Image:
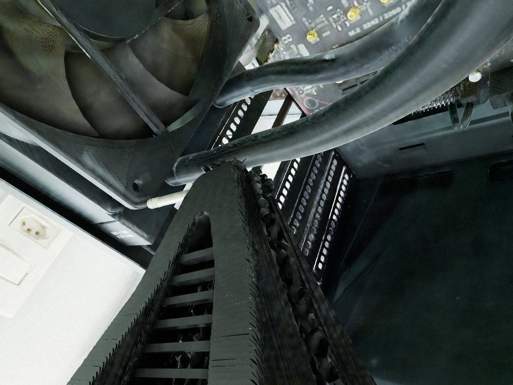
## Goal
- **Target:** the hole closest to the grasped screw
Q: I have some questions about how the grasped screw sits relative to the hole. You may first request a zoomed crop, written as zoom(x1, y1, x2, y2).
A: zoom(110, 160, 210, 260)
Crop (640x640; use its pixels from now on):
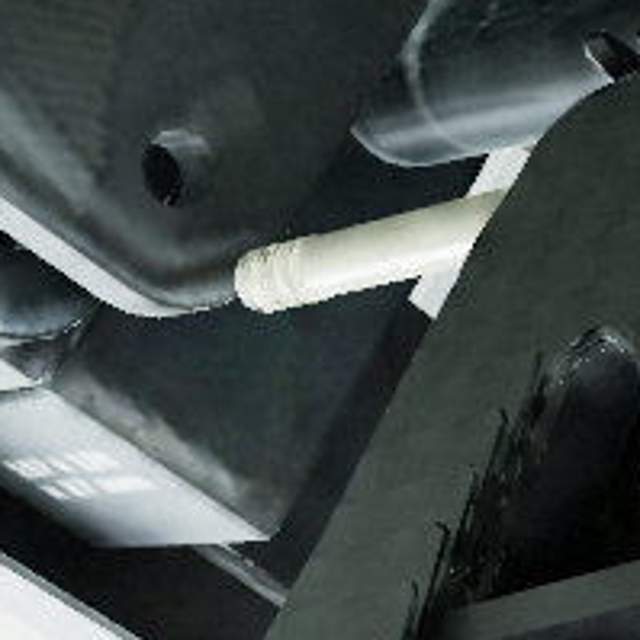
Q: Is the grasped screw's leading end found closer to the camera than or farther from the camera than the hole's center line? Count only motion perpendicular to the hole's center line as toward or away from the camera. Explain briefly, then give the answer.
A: Leading end at (259, 281), hole at (180, 168)
Gap along the axis ≈ 1.5 mm
Pushed straight in, it lands at (246, 284)
Its miss has a component of 29.7 px farther from the camera
Scale that way ≈ 16.98 px/mm
Offset = 29.7 / 16.98 = 1.7 mm
Answer: farther
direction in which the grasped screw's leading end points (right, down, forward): [-0.71, 0.15, 0.69]
